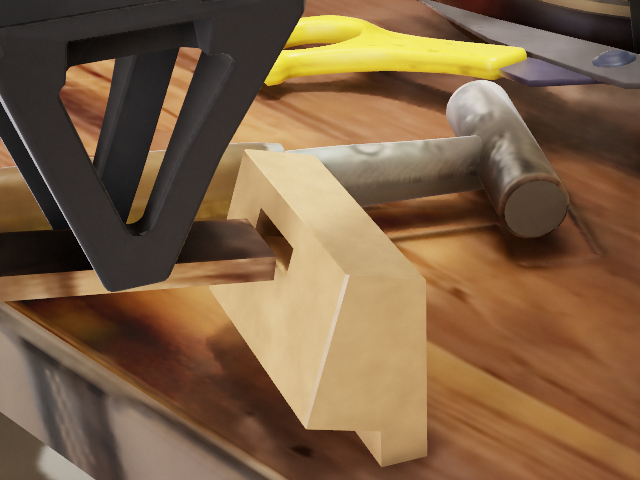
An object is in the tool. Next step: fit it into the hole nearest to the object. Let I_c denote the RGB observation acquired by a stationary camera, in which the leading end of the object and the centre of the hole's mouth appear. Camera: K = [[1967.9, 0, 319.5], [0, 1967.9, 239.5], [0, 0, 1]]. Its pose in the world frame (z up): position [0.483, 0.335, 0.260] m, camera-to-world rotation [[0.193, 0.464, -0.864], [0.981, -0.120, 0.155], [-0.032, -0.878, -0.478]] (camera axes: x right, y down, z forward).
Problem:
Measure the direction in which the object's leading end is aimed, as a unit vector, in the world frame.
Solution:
[-0.19, 0.97, -0.17]

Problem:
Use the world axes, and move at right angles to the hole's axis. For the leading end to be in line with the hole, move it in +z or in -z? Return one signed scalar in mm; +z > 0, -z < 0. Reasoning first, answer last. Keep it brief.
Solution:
Move down in the image ≈ -1.9 mm, along [0.45, -0.19, -0.87]
Move away from the camera ≈ 1.0 mm, along [-0.88, -0.28, -0.39]
z: -1.9 × -0.87 + 1.0 × -0.39 = 1.3 mm
Final answer: 1.3

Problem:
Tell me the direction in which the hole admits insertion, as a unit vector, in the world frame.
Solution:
[-0.17, 0.94, -0.29]

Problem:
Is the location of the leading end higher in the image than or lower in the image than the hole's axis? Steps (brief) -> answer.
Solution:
Leading end at (261,248), hole at (273,241)
Gap along the axis ≈ 3.3 mm
Pushed straight in, it lands at (274,249)
Its miss has a component of 8.1 px down in the image
Scale that way ≈ 4.32 px/mm
Offset = 8.1 / 4.32 = 1.9 mm
Final answer: Lower

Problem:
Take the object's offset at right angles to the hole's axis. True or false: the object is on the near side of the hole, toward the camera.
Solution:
True

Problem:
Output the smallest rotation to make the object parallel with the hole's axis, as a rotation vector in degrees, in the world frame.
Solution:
[-7, -2, -1]

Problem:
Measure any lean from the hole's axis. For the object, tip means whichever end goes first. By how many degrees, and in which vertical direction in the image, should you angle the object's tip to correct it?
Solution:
7° down

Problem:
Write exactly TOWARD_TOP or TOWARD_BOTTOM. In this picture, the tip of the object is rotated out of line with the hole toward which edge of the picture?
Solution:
TOWARD_TOP

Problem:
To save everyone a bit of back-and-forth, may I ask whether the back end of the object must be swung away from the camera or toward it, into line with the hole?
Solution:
Toward

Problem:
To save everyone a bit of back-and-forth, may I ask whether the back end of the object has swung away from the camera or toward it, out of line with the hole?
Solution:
Away

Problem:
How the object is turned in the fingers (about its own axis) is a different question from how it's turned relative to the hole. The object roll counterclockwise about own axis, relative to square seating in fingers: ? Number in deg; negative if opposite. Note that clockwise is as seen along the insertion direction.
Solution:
1

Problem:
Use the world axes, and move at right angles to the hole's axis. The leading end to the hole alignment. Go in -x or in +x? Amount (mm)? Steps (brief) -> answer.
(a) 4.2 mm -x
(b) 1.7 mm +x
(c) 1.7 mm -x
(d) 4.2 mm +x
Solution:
Move down in the image ≈ -1.9 mm, along [0.45, -0.19, -0.87]
Move away from the camera ≈ 1.0 mm, along [-0.88, -0.28, -0.39]
x: -1.9 × 0.45 + 1.0 × -0.88 = -1.7 mm
Final answer: c
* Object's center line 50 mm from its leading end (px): (50,262)
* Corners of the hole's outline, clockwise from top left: (260,207), (293,248), (286,276), (253,234)
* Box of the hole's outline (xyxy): [253, 207, 293, 276]
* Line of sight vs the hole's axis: 66°
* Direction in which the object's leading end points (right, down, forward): [0.92, -0.06, 0.40]
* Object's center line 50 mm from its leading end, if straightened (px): (53,233)
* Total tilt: 8°
